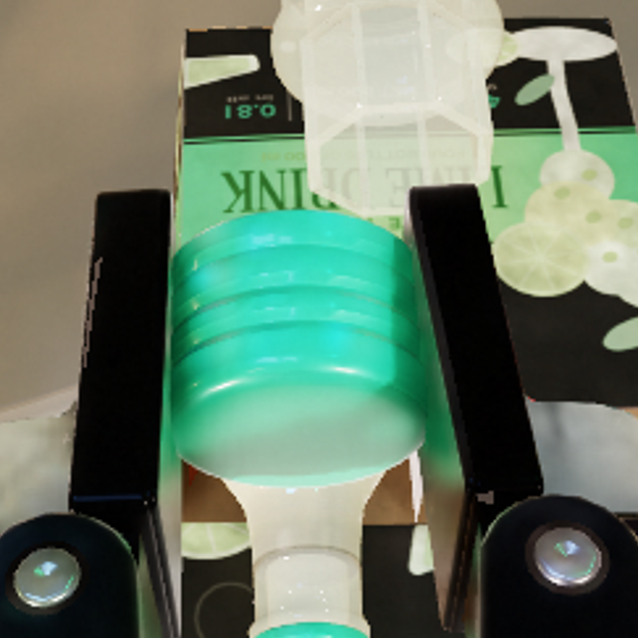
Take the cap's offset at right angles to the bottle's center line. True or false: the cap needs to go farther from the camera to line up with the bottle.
False
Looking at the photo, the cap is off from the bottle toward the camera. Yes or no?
No
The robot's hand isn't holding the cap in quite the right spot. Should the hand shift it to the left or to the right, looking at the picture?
It should shift it to the right.
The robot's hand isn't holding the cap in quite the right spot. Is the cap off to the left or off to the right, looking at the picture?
It's off to the left.
